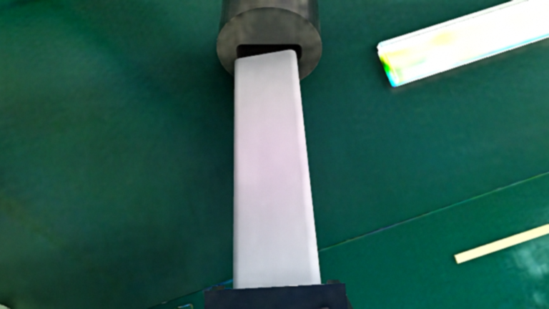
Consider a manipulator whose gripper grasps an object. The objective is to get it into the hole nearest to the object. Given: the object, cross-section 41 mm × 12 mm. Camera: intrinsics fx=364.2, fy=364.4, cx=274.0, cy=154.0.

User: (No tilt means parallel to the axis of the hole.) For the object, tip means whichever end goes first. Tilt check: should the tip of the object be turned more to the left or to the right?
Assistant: right
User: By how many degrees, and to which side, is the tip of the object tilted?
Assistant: 3° to the left
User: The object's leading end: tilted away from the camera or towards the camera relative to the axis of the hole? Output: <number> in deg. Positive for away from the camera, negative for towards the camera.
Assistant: -1
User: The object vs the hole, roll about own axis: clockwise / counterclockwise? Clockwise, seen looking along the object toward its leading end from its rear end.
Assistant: Counterclockwise
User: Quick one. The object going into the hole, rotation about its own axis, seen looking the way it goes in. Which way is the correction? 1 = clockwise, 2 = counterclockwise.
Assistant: 1
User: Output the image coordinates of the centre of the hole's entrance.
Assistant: (269, 52)
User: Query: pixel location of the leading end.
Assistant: (265, 60)
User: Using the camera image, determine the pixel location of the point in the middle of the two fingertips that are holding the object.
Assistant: (277, 306)
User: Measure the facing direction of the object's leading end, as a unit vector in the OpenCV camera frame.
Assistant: [-0.05, -0.87, 0.49]
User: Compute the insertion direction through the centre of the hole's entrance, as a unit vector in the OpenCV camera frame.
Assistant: [0.01, -0.86, 0.51]
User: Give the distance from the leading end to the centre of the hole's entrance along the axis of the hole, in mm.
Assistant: 8 mm
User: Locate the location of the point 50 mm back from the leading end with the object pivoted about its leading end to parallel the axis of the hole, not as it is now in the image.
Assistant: (263, 122)
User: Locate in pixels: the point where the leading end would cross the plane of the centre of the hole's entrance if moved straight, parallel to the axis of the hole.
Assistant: (265, 52)
